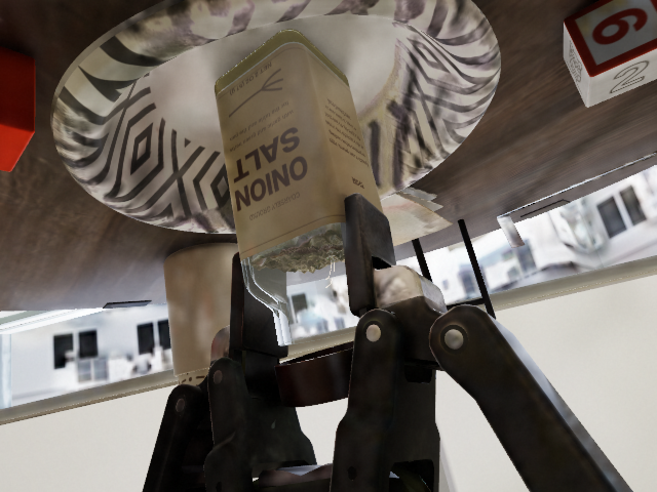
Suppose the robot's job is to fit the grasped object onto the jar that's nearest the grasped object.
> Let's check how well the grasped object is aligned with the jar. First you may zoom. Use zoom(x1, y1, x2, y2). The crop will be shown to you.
zoom(210, 250, 440, 480)
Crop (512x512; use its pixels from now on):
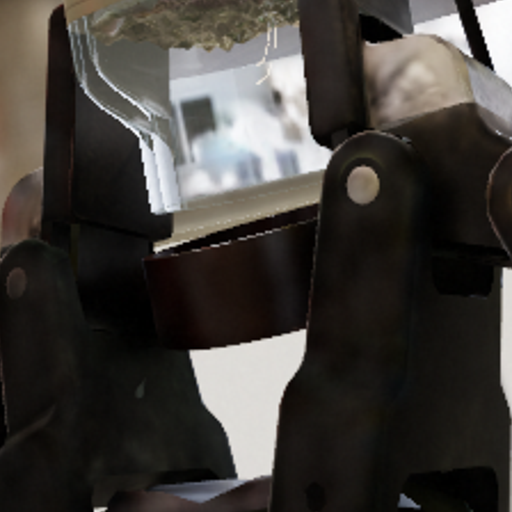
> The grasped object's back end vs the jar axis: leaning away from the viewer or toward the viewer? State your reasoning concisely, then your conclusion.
If it were straight, the grasped object would be seen about 89° from end-on
It's seen about 93° from end-on
Its back end leans 93 - 89 = 4° away from the viewer, so its leading end points toward the viewer
Final answer: Away
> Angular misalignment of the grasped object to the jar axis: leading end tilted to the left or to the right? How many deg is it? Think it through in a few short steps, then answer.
Leading end at x=285, y=218
10 mm back along its center line: x=303, y=285
If it were straight, that would be at x=300, y=287
The difference has a component of 3.6 px to the right
At about 6.82 px/mm, that's 3.6 / 6.82 = 0.5 mm
Its back end leans asin(0.5 / 10) = 3° that way, so its leading end points to the left
Final answer: 3 degrees left
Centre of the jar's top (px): x=280, y=185
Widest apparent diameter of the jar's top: 261 px
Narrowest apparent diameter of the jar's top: 15 px
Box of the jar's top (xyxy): [152, 156, 407, 213]
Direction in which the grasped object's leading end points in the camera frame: [-0.26, -0.94, 0.20]
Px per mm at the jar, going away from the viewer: 0.4
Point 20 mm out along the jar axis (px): x=310, y=326
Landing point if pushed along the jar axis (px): x=279, y=186
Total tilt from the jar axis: 5 degrees
